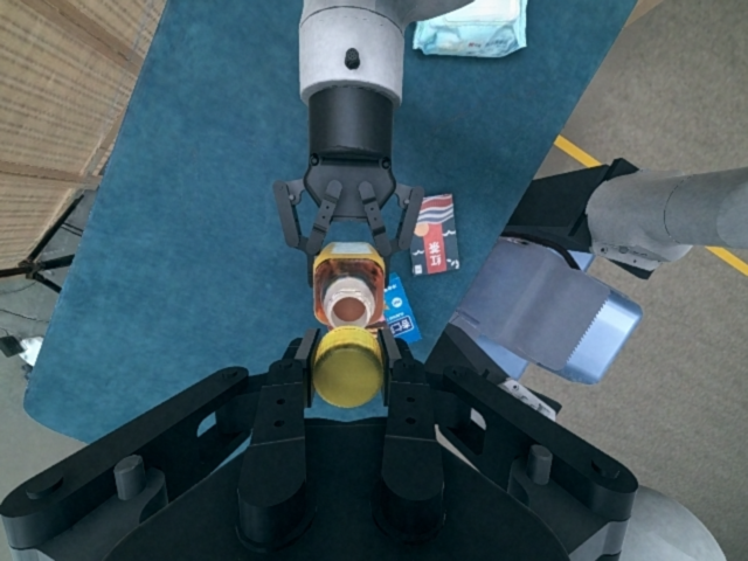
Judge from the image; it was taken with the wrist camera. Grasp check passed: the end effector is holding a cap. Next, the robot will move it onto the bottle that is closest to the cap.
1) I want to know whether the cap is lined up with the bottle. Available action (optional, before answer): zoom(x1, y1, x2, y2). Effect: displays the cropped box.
zoom(280, 260, 420, 400)
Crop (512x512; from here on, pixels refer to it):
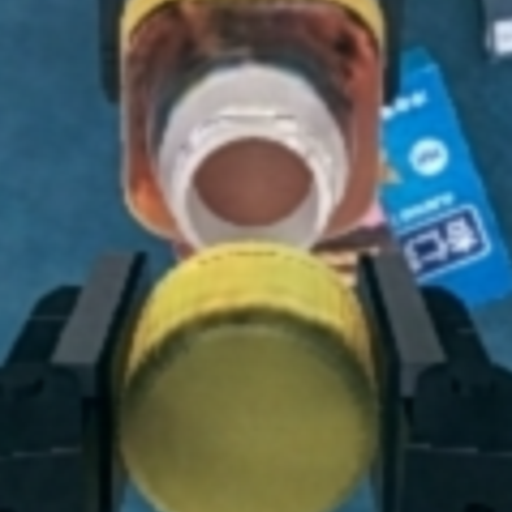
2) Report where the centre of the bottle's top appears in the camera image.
(253, 201)
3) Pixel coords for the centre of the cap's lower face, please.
(252, 343)
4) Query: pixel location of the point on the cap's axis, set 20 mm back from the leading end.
(250, 431)
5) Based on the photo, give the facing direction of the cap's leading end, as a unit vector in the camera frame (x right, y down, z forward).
[-0.07, -0.28, 0.96]
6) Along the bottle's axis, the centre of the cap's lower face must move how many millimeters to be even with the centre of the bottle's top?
32.2 mm
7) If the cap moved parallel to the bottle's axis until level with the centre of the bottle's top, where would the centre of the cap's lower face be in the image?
(253, 256)
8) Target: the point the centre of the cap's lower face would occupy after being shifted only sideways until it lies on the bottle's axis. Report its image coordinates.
(252, 276)
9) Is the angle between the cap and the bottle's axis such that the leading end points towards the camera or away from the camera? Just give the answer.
Towards
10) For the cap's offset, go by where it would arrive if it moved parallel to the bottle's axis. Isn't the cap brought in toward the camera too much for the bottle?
No
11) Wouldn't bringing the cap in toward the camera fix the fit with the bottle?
Yes
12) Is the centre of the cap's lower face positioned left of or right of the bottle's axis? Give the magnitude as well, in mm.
Right, 0.1 mm
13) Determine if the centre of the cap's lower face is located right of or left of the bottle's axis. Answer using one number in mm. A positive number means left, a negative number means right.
-0.1
